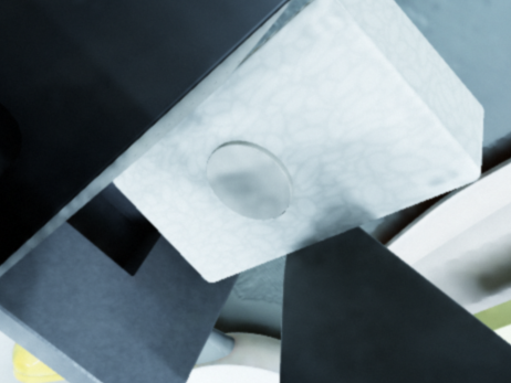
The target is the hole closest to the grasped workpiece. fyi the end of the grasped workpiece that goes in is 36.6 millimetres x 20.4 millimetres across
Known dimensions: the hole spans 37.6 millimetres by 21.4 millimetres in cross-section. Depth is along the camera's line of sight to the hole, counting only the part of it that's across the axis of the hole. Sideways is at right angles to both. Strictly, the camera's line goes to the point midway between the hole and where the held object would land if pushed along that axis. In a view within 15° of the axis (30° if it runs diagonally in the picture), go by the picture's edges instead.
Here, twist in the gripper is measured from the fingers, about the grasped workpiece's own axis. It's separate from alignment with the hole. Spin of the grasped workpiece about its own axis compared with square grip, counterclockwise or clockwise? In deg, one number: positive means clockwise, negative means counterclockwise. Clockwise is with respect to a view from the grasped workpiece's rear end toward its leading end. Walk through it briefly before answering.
Across its leading end, its midline runs from [133, 157] to [226, 256]
Square in the fingers, that would run from [130, 161] to [228, 252]
So it's rolled about 5° clockwise
=> 5
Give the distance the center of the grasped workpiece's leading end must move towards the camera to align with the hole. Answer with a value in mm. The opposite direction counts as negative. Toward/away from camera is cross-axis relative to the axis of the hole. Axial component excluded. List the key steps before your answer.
Leading end at [180, 207], hole at [108, 212]
Gap along the axis ≈ 33.4 mm
Pushed straight in, it lands at [129, 232]
Its miss has a component of 9.9 px farther from the camera
Scale that way ≈ 2.93 px/mm
Offset = 9.9 / 2.93 = 3.4 mm
=> 3.4
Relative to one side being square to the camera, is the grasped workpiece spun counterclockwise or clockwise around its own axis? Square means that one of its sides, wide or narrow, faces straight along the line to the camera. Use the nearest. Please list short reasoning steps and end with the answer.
Across its leading end, its midline runs from [133, 157] to [226, 256]
Square to the camera, that would run from [145, 150] to [217, 267]
So it's rolled about 15° counterclockwise
=> Counterclockwise
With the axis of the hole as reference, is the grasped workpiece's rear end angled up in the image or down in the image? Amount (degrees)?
3 degrees up
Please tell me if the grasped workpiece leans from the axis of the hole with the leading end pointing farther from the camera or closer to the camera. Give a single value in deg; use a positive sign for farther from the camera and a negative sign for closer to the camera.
-6
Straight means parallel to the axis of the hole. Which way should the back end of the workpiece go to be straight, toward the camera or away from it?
Toward the camera, by 6°.
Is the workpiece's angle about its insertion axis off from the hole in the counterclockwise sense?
No.
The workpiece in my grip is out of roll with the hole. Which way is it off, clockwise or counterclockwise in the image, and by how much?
Clockwise, by 7°.
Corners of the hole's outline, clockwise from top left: [84, 151], [168, 224], [133, 277], [38, 198]
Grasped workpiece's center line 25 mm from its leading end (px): [239, 171]
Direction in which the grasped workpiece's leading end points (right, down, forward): [-0.58, 0.45, 0.68]
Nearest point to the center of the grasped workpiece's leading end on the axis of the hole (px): [154, 183]
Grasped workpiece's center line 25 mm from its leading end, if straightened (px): [235, 180]
